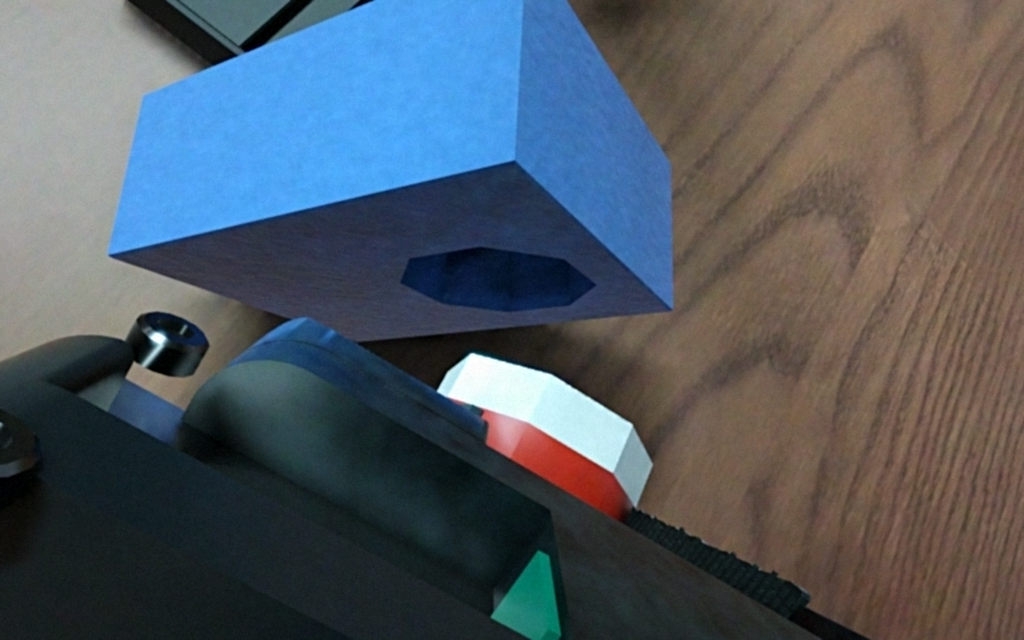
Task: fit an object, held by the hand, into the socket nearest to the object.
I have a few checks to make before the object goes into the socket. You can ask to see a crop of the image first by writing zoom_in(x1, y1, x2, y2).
zoom_in(310, 80, 860, 630)
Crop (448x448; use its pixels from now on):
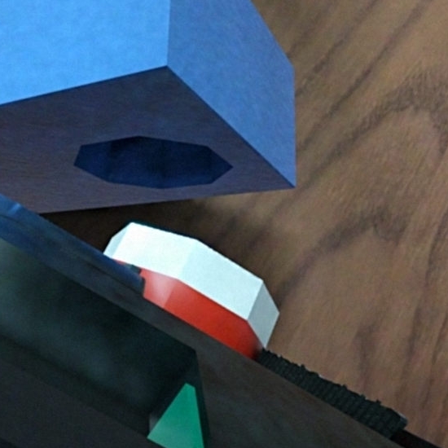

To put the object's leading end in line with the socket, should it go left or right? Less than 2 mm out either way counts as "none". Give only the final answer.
Left

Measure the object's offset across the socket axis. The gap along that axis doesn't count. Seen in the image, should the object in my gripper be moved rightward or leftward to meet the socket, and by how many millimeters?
Leftward, 11.9 mm

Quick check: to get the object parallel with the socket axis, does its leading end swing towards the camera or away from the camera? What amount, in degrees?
Towards, 10°

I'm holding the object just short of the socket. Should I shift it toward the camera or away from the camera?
I should shift it away from the camera.

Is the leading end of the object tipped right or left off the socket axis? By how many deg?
Right, 23°

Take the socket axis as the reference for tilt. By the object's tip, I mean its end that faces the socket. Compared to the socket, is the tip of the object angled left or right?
Right.
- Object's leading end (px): [193, 273]
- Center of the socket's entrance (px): [151, 166]
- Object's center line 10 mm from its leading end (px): [175, 310]
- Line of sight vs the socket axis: 71°
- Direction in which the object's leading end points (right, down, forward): [0.43, -0.81, 0.39]
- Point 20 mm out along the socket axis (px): [147, 237]
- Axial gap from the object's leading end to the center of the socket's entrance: 3.06 cm
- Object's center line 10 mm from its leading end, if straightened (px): [192, 316]
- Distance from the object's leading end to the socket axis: 1.75 cm
